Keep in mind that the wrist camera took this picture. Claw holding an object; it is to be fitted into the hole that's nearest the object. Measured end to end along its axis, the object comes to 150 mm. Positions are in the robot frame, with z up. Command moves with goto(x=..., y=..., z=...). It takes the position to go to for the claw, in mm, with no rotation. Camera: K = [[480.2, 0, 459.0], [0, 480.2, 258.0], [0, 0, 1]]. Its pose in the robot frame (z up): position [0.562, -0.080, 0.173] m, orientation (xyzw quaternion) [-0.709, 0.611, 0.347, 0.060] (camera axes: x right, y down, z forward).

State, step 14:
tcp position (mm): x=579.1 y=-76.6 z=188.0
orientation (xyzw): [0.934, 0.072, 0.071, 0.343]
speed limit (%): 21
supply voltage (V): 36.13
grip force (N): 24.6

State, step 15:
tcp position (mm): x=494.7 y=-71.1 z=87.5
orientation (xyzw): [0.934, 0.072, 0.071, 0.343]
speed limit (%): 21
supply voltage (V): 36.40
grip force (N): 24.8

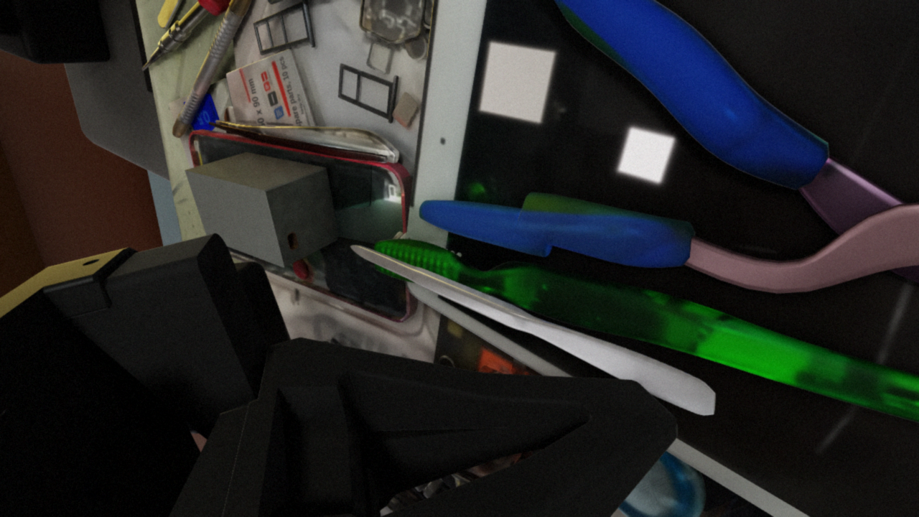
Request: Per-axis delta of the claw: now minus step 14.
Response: x=-84.4 y=5.5 z=-100.5

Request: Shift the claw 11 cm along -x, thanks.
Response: goto(x=384.7, y=-71.1, z=87.5)
